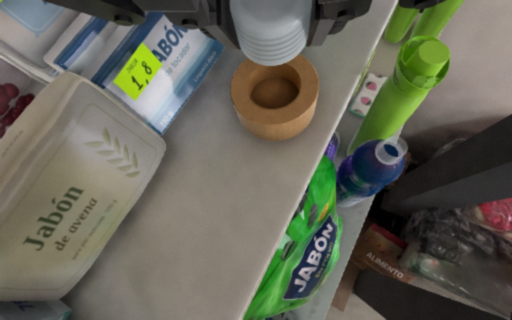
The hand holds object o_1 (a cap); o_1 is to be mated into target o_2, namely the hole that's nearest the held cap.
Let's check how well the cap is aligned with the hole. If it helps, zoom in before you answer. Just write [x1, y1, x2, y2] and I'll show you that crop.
[200, 0, 360, 160]
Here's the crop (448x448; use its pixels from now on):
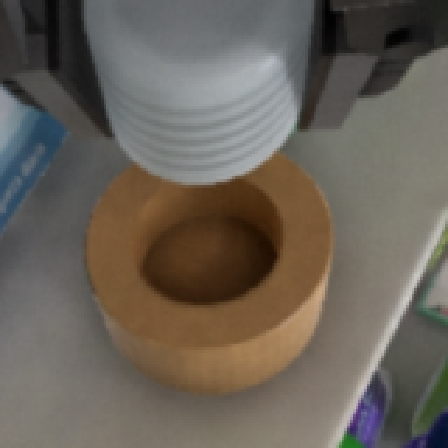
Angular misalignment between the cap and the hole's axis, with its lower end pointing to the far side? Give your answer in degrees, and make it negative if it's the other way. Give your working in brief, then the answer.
Lower end at [204, 91]
10 mm back along its center line: [199, 47]
If it were straight, that would be at [199, 34]
The difference has a component of 11.0 px to the near side
At about 5.47 px/mm, that's 11.0 / 5.47 = 2.0 mm
Its top leans asin(2.0 / 10) = 12° that way, so its lower end points to the far side
Answer: 12
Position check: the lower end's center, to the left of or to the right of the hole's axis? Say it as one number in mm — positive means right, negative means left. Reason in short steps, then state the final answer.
Lower end at [204, 91], hole at [205, 237]
Gap along the axis ≈ 36.7 mm
Pushed straight in, it lands at [214, 234]
Its miss has a component of 9.4 px right
Scale that way ≈ 4.93 px/mm
Offset = 9.4 / 4.93 = 1.9 mm
Answer: 1.9
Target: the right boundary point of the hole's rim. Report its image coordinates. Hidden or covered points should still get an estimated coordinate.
[283, 228]
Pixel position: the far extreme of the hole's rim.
[200, 174]
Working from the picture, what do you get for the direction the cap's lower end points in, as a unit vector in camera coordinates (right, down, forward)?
[0.13, 0.11, 0.99]
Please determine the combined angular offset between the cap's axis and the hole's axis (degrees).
12°
